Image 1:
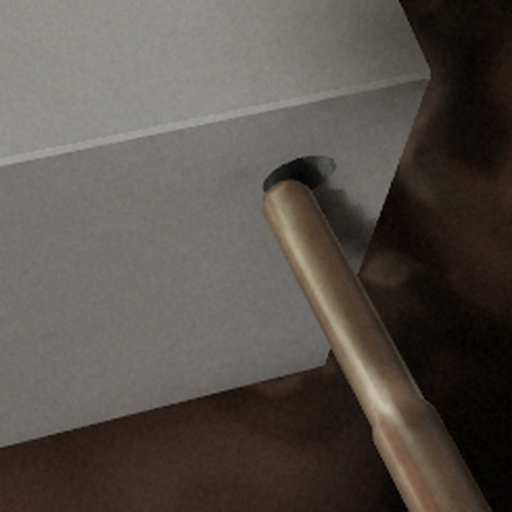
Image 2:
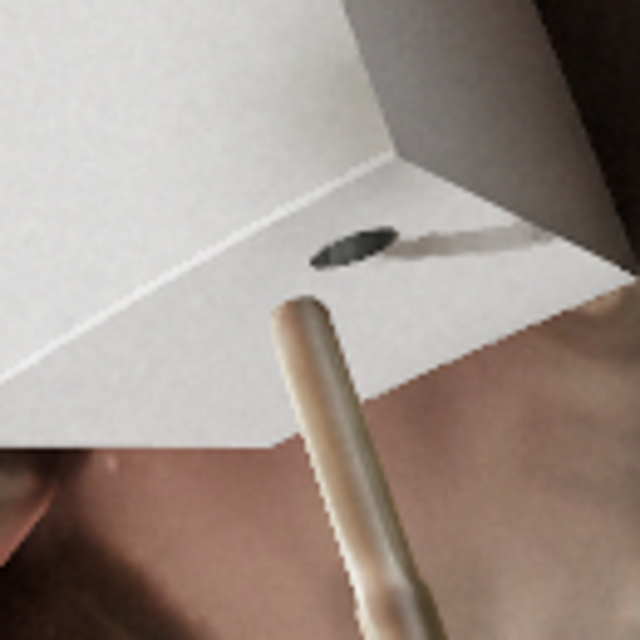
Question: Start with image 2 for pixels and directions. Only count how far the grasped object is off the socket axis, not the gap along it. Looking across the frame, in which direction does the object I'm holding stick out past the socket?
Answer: To the left.

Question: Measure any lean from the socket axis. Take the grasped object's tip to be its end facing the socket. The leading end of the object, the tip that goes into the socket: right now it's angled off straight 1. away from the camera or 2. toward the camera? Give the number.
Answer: 1

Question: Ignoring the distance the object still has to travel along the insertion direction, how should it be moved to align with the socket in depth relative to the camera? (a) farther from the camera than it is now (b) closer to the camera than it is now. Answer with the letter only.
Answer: a

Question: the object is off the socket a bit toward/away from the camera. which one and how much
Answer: toward, 3.6 mm

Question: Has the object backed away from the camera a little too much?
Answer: No
